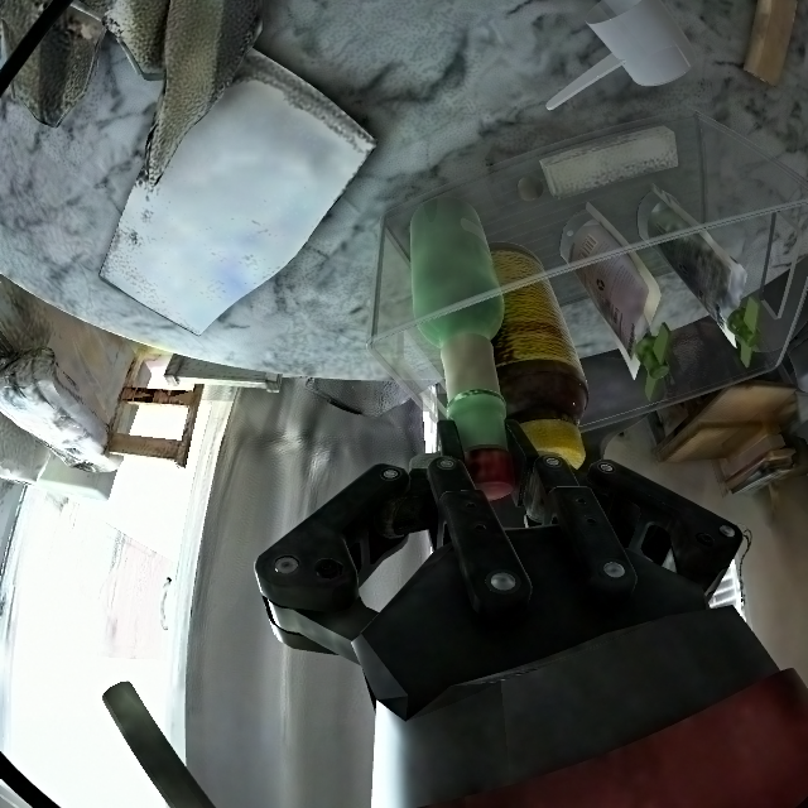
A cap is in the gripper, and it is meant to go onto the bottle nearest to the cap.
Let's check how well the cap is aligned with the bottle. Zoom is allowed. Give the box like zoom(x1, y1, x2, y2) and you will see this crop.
zoom(430, 400, 560, 530)
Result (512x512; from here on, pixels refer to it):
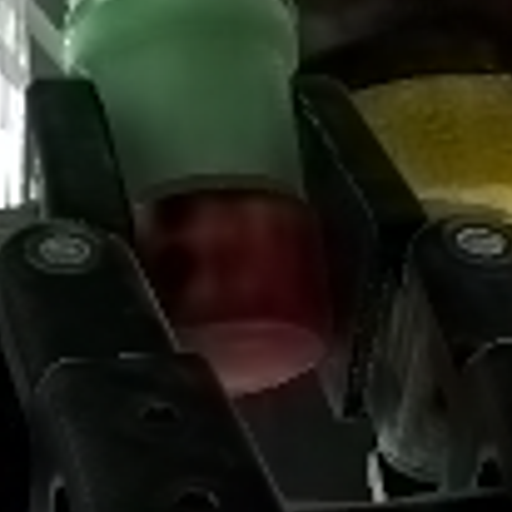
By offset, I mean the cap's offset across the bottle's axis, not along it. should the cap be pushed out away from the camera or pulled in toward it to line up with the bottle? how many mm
pushed out away from the camera, 2.4 mm
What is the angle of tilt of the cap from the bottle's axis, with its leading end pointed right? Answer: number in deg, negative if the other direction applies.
0
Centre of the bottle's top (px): [204, 223]
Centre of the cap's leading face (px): [203, 239]
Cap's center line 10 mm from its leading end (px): [214, 330]
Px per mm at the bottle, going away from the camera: 4.2
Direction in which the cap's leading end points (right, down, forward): [-0.02, -0.83, 0.56]
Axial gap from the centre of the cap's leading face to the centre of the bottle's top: 2.9 mm
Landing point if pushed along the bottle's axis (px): [200, 213]
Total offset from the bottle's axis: 2.4 mm
